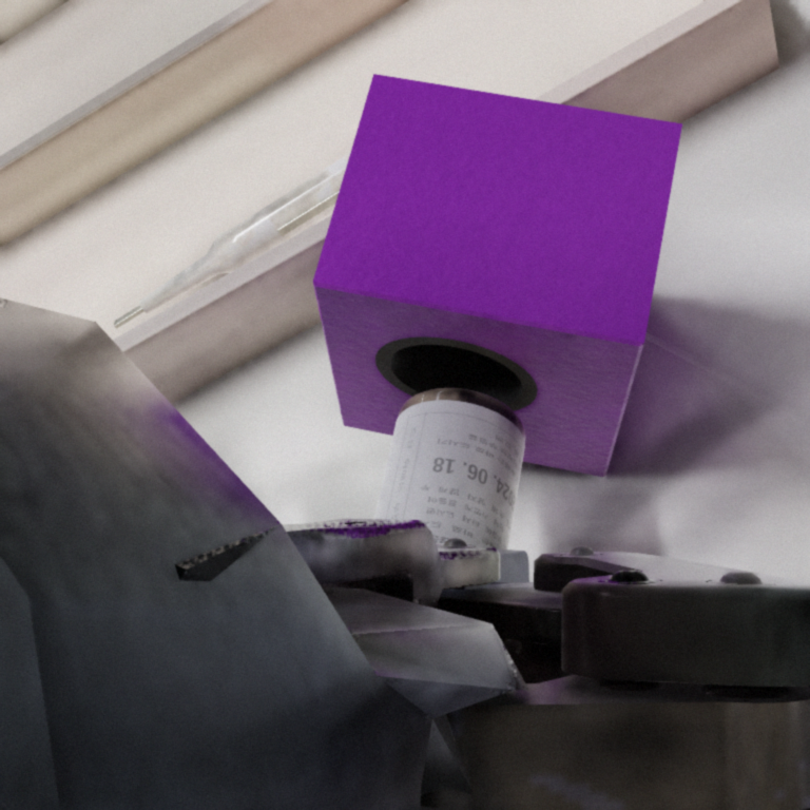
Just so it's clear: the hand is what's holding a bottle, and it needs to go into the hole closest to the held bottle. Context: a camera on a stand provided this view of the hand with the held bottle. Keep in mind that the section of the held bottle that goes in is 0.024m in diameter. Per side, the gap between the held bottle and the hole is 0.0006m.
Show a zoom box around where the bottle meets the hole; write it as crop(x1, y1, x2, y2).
crop(260, 290, 590, 620)
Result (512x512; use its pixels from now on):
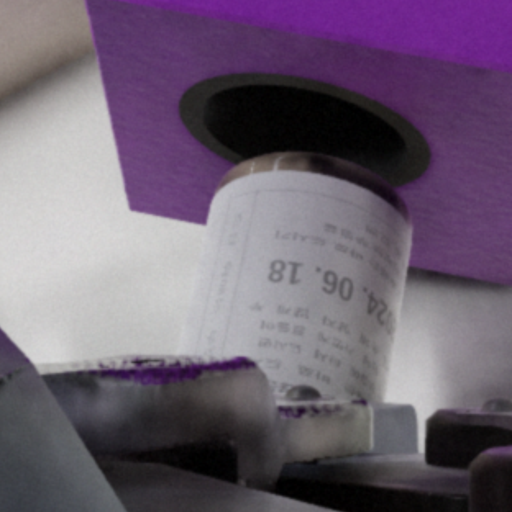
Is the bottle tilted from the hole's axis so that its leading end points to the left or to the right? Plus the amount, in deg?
1 degree left
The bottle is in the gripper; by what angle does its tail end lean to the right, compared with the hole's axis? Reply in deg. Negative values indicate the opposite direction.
1
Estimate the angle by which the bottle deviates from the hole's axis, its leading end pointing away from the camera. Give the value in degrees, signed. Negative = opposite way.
10
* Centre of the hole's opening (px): x=303, y=135
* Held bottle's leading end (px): x=315, y=201
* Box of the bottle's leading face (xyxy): [218, 145, 413, 254]
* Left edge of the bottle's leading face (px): x=218, y=181
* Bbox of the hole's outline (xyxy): [201, 84, 406, 181]
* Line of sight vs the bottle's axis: 58 degrees
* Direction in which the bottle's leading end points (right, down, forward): [0.19, -0.82, 0.53]
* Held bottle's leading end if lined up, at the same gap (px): x=290, y=192
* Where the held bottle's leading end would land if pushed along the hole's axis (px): x=328, y=145
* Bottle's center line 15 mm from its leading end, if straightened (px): x=288, y=317
